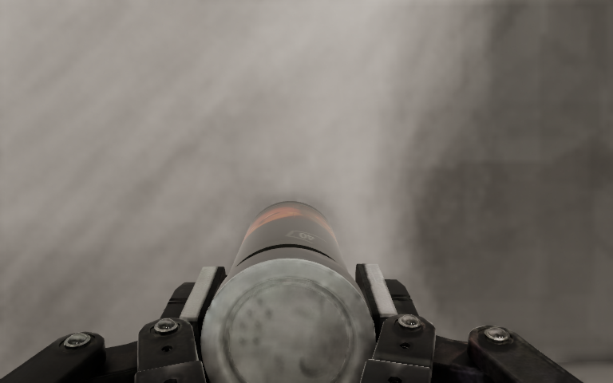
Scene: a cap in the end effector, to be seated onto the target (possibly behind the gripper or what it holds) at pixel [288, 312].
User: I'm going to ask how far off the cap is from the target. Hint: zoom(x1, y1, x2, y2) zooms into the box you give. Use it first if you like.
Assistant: zoom(160, 143, 400, 383)
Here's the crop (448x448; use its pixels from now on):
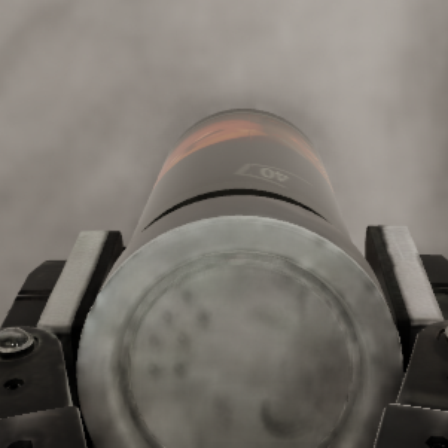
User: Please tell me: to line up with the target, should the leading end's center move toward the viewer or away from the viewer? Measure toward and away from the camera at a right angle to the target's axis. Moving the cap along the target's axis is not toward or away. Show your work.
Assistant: Leading end at [242, 340], target at [240, 315]
Gap along the axis ≈ 18.5 mm
Pushed straight on, it lands at [243, 294]
Its miss has a component of 21.3 px toward the viewer
Scale that way ≈ 6.24 px/mm
Offset = 21.3 / 6.24 = 3.4 mm
So: Away
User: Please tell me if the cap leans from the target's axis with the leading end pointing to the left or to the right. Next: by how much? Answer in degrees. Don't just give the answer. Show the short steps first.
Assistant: Leading end at [242, 340]
10 mm back along its center line: [240, 369]
If it were straight, that would be at [241, 371]
The difference has a component of 0.9 px to the left
At about 7.96 px/mm, that's 0.9 / 7.96 = 0.1 mm
Its tail end leans asin(0.1 / 10) = 1° that way, so its leading end points to the right
So: 1 degree right
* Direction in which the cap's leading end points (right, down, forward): [-0.01, -0.12, 0.99]
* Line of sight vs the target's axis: 21 degrees
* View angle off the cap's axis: 21 degrees
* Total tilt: 1 degree
